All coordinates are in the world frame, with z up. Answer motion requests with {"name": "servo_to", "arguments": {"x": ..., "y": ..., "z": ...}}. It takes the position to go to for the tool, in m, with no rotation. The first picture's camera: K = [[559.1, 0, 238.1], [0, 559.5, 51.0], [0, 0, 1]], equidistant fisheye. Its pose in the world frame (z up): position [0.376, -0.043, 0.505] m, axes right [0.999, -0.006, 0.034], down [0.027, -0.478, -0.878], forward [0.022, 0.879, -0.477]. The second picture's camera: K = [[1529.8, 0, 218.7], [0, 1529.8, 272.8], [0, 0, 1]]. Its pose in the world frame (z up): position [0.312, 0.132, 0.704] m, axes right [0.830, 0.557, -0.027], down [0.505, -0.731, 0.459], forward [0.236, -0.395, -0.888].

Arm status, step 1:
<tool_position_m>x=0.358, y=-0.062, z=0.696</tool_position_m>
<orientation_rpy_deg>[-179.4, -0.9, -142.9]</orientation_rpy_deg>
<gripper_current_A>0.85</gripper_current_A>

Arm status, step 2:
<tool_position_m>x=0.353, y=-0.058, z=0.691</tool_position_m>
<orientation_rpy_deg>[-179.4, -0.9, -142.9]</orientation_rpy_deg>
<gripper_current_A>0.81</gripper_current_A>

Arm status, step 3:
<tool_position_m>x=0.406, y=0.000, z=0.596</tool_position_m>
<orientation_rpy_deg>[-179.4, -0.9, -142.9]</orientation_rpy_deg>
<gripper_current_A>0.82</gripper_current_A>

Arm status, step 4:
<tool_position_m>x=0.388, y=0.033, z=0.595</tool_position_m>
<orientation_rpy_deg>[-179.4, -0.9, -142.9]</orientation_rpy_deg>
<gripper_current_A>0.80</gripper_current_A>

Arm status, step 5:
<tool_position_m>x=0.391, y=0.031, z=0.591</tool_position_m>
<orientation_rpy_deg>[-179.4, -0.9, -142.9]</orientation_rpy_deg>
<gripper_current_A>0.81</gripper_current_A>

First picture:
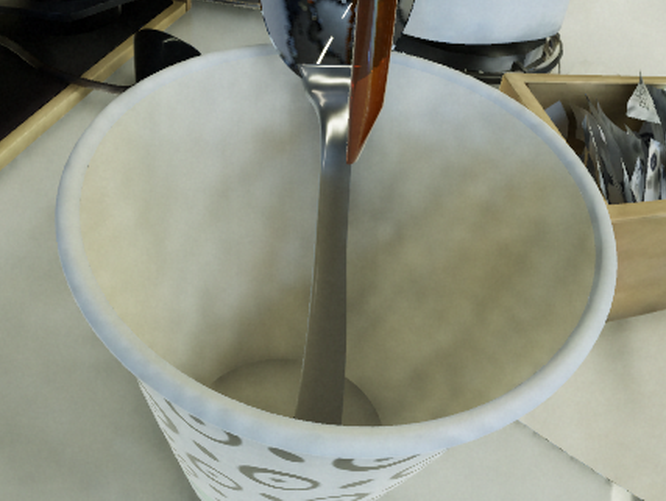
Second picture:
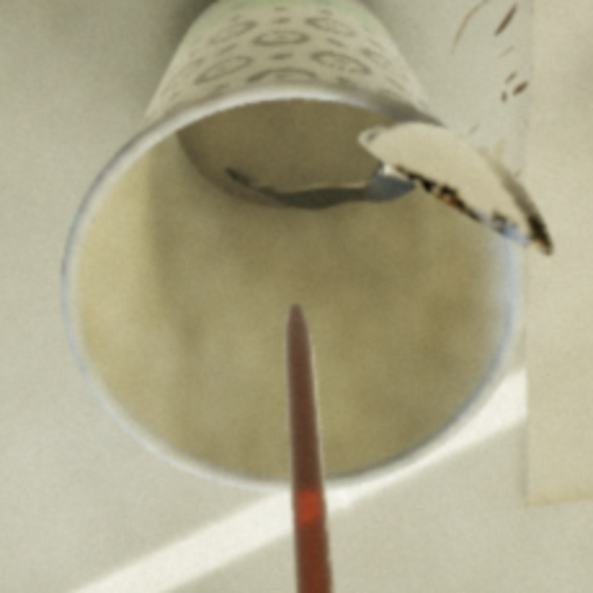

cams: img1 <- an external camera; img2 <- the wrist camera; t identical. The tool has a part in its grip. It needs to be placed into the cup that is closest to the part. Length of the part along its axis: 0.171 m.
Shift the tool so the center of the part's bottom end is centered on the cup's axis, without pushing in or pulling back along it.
{"name": "servo_to", "arguments": {"x": 0.391, "y": 0.031, "z": 0.591}}
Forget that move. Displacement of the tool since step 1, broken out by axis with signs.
x=0.033, y=0.093, z=-0.105
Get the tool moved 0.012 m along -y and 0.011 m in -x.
{"name": "servo_to", "arguments": {"x": 0.380, "y": 0.019, "z": 0.591}}
